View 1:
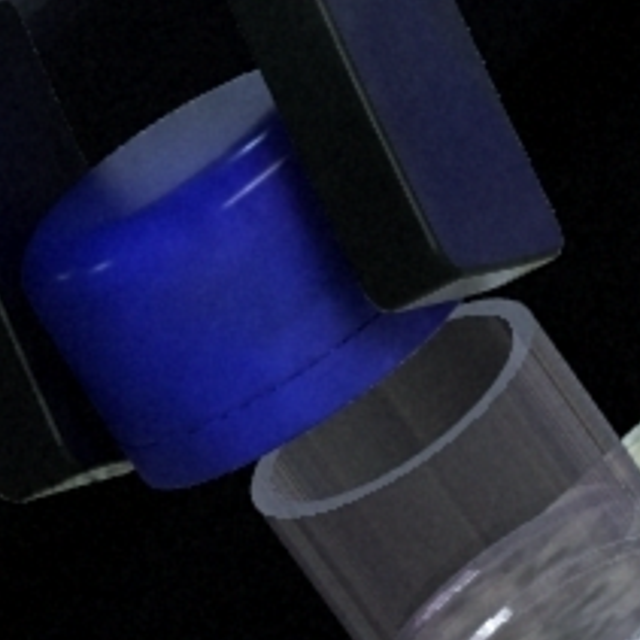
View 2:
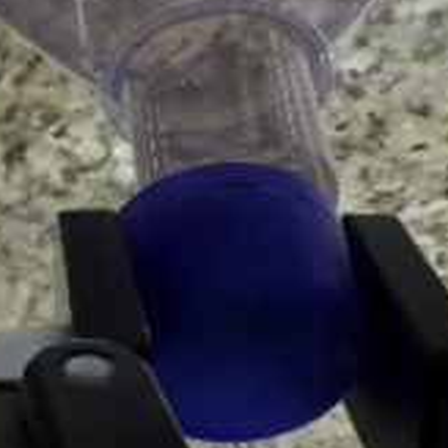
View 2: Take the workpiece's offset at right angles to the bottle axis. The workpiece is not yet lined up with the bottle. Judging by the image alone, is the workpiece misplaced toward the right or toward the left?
Toward the left
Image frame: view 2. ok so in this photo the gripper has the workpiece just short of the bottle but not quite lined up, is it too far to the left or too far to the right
too far to the left
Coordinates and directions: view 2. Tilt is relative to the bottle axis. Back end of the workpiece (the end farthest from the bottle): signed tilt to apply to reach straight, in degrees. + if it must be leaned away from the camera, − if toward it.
7°
